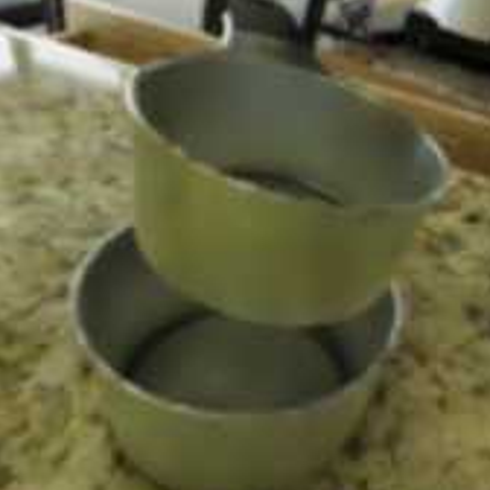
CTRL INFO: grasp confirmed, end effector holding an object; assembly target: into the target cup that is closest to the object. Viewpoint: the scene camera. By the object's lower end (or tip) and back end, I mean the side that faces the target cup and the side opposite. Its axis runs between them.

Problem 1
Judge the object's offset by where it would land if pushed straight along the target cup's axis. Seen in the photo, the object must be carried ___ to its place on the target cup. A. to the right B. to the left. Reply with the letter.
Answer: B
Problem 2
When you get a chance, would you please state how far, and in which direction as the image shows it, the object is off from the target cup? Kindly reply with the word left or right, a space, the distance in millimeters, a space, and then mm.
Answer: right 4.7 mm
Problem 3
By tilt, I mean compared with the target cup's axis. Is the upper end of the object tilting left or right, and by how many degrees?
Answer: Right, 6.4 degrees
